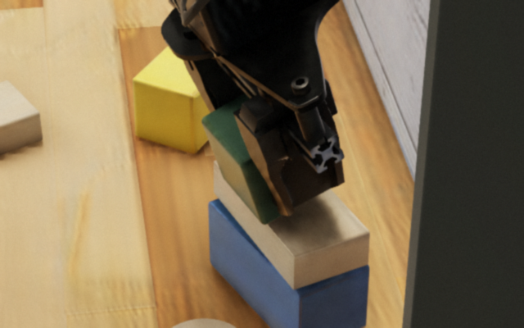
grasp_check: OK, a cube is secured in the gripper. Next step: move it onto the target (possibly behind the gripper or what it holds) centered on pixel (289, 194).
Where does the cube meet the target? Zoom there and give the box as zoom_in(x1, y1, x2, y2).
zoom_in(110, 8, 430, 328)
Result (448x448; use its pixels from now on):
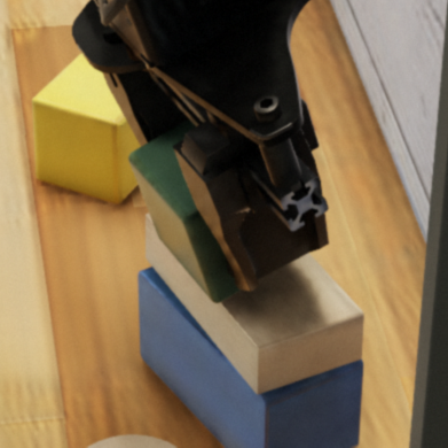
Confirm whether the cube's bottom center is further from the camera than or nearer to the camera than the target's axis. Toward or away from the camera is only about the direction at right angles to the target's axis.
Nearer
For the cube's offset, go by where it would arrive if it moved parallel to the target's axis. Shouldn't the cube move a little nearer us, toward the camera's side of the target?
No
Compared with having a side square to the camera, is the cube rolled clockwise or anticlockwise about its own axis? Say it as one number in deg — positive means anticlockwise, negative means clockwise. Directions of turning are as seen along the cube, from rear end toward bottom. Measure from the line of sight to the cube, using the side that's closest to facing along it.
15
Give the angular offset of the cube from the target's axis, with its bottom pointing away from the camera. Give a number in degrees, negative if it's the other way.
9
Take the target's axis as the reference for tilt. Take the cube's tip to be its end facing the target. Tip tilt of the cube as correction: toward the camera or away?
As correction, the tip should be tilted 9° toward the camera.
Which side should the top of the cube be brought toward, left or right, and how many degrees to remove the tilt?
Right, 15°
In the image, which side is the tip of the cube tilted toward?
Right
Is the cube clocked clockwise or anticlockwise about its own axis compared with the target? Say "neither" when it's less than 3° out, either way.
neither
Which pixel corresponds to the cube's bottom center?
(237, 242)
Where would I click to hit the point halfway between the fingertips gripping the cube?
(239, 215)
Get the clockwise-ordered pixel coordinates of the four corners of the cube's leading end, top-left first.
(158, 239), (257, 180), (319, 245), (216, 308)
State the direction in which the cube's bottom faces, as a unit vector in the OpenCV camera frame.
[0.26, 0.68, 0.68]
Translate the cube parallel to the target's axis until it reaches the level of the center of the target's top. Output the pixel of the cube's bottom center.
(237, 264)
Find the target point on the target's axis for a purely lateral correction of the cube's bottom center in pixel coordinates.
(251, 239)
